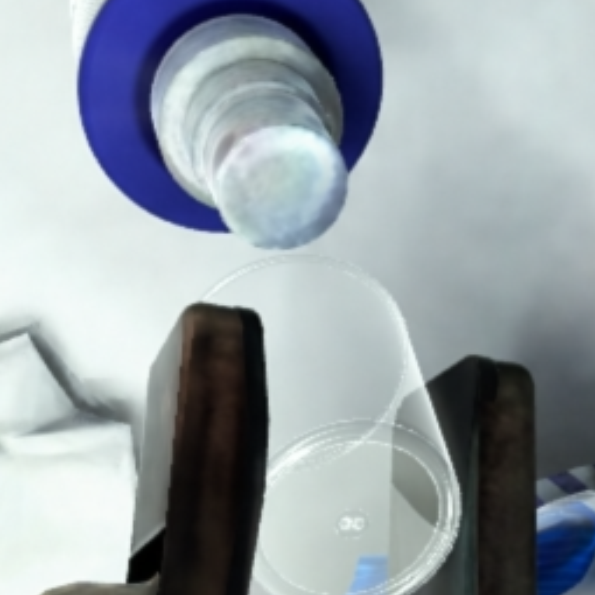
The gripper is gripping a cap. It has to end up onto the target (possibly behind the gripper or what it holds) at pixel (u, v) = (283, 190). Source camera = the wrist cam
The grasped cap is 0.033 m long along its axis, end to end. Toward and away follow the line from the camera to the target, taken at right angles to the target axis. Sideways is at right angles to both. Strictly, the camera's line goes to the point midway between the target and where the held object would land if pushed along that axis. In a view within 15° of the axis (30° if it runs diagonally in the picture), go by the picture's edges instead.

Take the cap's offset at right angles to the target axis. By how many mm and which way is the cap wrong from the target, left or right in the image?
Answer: 7.8 mm left

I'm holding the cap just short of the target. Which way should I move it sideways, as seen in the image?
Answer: Right.

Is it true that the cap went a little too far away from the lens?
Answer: Yes
